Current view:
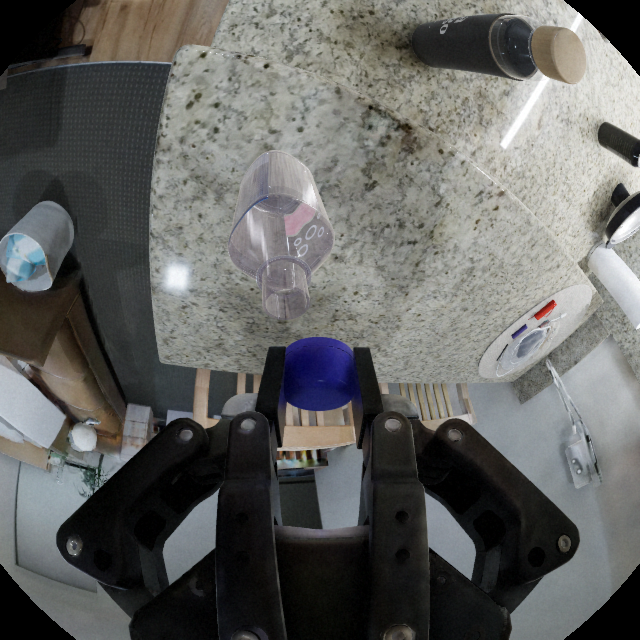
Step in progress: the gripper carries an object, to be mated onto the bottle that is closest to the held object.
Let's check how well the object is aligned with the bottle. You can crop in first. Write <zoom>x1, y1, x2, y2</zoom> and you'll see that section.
<zoom>190, 210, 420, 440</zoom>
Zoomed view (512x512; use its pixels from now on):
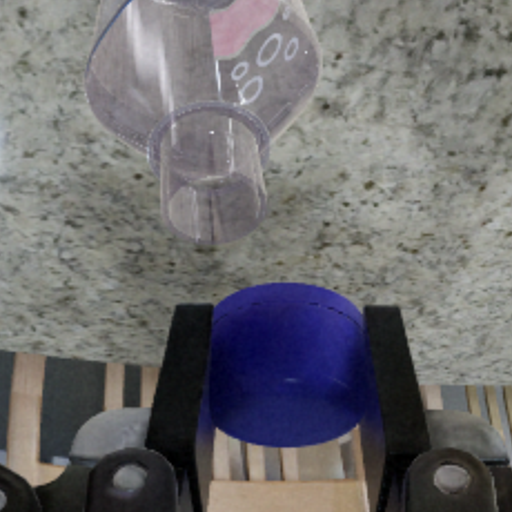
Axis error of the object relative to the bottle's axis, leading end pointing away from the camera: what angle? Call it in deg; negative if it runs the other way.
0.6
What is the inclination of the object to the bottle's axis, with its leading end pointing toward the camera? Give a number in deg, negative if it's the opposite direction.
-0.6
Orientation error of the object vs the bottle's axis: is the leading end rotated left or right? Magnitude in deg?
Right, 8.7°
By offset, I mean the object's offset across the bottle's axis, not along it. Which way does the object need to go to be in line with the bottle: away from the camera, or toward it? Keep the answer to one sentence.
It needs to go away from the camera.
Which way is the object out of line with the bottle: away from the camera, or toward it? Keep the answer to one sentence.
It is out of line toward the camera.
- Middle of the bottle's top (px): (214, 209)
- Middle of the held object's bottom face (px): (285, 328)
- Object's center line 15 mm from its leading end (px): (285, 398)
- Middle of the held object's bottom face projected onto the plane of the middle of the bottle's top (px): (261, 189)
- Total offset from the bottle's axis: 12.5 mm
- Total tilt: 8.7°
